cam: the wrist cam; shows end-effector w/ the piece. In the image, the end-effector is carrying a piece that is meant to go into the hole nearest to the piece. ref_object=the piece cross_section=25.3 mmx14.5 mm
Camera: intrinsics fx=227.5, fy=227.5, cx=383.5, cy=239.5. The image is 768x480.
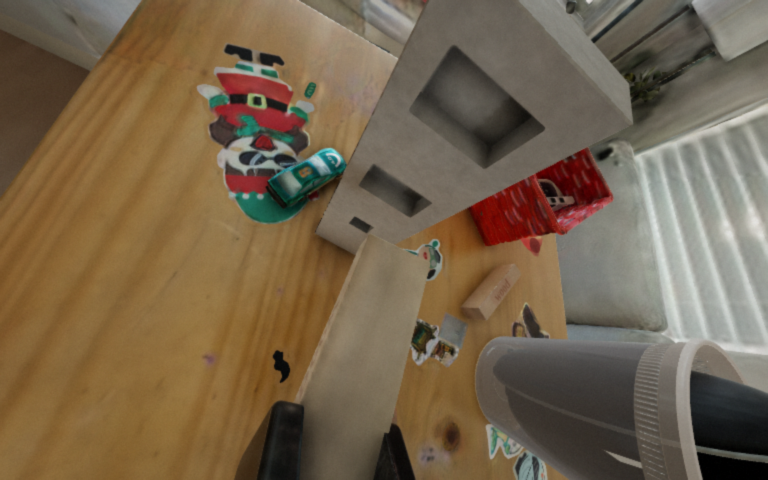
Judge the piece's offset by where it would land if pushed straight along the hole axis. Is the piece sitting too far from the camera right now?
No
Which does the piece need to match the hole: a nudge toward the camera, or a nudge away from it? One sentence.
It needs a nudge away from the camera.
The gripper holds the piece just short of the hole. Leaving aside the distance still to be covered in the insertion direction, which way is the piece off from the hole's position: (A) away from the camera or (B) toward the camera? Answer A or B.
B
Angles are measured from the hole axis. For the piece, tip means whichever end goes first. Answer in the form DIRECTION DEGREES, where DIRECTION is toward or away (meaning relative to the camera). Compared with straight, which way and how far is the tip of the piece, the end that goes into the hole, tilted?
away 4
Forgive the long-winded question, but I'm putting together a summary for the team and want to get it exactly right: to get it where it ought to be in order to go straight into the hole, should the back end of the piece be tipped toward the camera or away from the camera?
Away
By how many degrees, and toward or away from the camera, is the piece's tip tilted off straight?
4 degrees, away from the camera.
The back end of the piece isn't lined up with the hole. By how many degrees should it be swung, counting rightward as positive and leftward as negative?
-3°
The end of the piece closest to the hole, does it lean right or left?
It leans left.
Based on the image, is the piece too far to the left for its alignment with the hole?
No
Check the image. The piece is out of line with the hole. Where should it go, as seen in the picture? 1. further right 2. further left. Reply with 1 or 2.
2
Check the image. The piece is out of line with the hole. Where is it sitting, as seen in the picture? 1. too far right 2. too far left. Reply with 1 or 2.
1
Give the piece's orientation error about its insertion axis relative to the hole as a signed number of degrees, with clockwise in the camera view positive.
-5°
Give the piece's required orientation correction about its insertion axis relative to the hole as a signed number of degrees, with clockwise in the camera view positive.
5°
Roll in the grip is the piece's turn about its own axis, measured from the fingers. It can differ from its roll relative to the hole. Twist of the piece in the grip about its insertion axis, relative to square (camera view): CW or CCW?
CCW
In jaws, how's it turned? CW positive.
-11°
